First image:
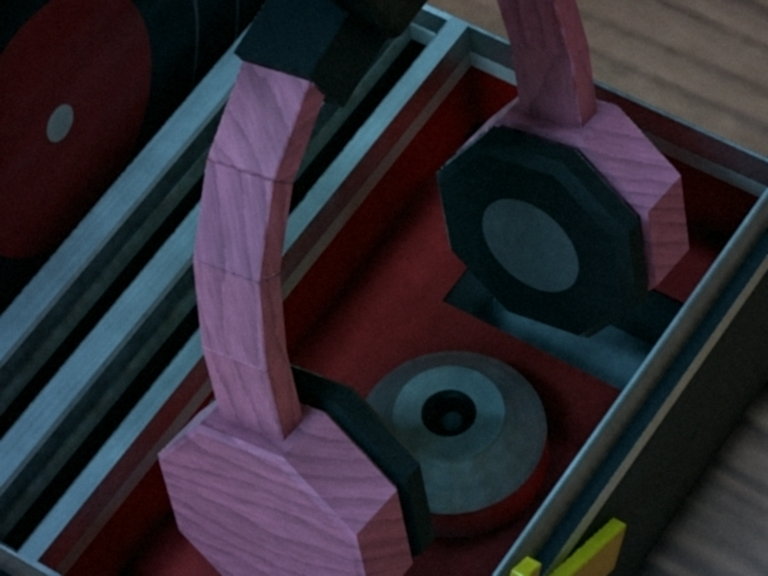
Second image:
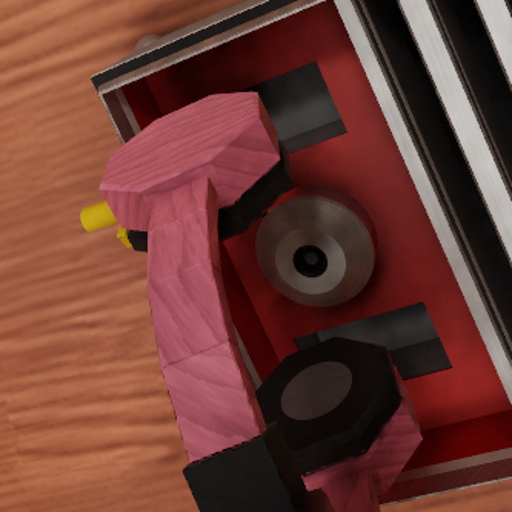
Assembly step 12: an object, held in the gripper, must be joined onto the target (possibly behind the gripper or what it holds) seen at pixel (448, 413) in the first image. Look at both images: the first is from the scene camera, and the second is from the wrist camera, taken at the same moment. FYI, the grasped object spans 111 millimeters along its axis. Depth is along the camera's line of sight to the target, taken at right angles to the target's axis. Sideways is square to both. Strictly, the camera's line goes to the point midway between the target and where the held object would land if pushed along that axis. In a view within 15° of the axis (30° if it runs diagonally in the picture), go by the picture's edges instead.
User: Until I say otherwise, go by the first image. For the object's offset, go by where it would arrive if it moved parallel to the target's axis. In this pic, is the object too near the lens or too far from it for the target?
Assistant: Too near
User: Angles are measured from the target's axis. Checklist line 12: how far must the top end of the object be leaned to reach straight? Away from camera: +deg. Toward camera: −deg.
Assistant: -15°
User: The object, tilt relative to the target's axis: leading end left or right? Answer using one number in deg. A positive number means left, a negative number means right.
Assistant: -3
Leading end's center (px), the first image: (452, 432)
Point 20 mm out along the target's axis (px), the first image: (442, 357)
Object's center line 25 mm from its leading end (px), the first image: (433, 334)
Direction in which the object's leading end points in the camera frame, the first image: [0.16, 0.75, 0.64]
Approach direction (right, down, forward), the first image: [0.08, 0.57, 0.82]
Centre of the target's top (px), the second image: (310, 261)
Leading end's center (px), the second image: (265, 259)
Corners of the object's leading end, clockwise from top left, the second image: (149, 121), (217, 90), (369, 383), (307, 408)
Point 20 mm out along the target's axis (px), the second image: (297, 292)
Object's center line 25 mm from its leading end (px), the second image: (268, 307)
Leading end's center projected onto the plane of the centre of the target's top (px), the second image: (274, 242)
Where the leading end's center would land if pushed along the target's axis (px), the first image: (456, 466)
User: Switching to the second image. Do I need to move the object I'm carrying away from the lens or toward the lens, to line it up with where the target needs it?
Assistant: I need to move it away from the lens.
